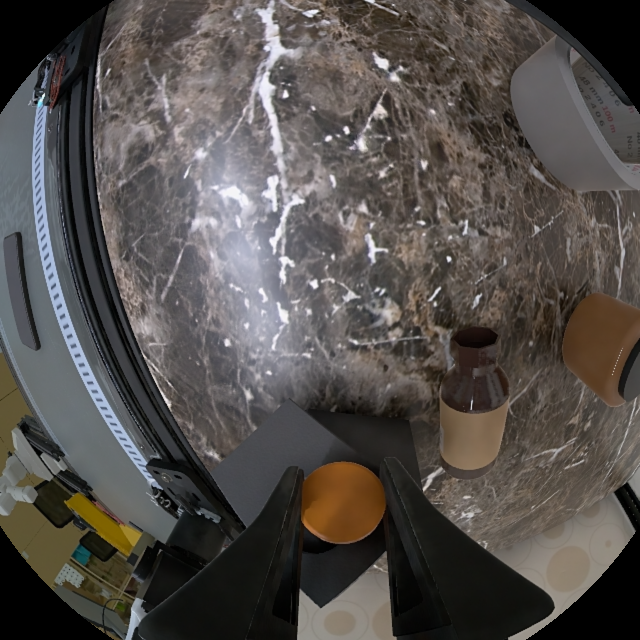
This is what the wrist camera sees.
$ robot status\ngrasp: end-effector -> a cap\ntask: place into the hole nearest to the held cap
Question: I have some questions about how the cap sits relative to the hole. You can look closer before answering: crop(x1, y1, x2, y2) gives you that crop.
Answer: crop(220, 350, 500, 630)
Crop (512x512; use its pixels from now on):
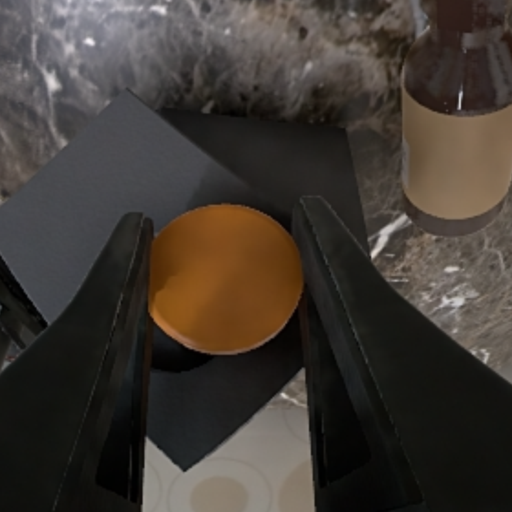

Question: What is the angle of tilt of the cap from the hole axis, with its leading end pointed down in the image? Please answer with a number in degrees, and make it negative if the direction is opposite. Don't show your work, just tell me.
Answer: 8

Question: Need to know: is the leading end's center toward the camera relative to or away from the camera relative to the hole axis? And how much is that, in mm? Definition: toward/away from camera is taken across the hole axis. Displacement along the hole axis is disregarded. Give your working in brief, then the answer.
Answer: Leading end at (224, 286), hole at (165, 301)
Gap along the axis ≈ 3.6 mm
Pushed straight in, it lands at (227, 288)
Its miss has a component of 53.4 px toward the camera
Scale that way ≈ 4.08 px/mm
Offset = 53.4 / 4.08 = 13.1 mm
Answer: toward, 13.1 mm

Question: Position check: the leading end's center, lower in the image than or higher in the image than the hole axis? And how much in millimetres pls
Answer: higher, 8.1 mm

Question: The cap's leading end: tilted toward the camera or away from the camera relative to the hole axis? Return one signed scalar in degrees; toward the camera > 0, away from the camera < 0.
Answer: -9

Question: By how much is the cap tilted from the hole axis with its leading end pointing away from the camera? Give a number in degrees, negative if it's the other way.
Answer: 9

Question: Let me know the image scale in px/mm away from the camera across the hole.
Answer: 4.0

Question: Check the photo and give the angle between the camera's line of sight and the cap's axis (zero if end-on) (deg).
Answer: 12 degrees

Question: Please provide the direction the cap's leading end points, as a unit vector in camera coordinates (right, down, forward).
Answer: [0.11, 0.79, 0.61]

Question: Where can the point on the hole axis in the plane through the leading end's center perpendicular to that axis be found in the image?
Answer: (159, 300)

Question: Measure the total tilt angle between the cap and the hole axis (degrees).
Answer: 12 degrees
